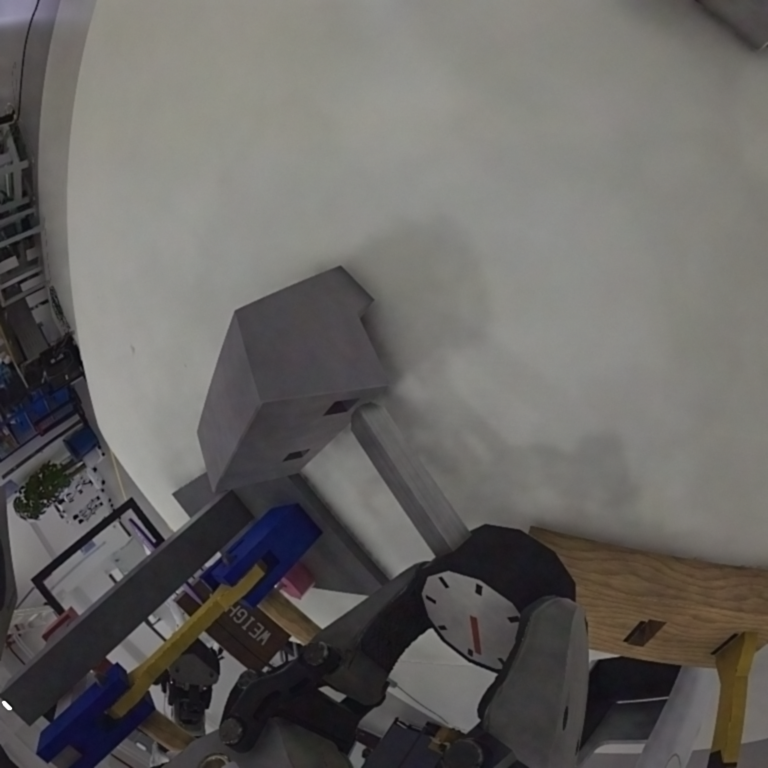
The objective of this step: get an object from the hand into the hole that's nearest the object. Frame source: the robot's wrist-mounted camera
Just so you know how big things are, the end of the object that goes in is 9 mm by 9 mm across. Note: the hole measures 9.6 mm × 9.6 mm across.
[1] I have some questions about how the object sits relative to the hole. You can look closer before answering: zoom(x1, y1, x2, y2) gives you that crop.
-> zoom(300, 350, 450, 500)
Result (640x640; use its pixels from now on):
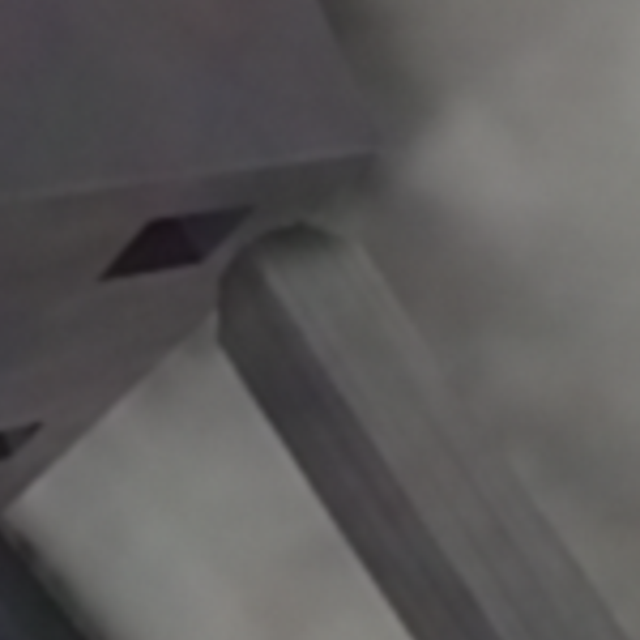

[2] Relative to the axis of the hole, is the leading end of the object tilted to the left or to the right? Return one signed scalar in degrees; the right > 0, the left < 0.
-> -10

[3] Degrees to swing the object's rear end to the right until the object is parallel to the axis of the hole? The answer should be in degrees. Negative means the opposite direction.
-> -10

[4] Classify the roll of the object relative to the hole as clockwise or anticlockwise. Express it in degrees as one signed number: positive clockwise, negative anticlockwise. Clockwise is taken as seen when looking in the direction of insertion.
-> -4

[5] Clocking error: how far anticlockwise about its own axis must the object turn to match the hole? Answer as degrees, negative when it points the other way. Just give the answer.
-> -4
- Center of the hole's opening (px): (177, 243)
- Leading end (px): (257, 246)
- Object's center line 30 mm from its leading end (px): (494, 600)
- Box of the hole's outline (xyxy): [94, 202, 261, 282]
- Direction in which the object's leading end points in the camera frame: [-0.55, -0.79, 0.28]
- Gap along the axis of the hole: 2.9 mm
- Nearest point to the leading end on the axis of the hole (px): (192, 278)
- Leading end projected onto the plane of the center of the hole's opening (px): (241, 211)
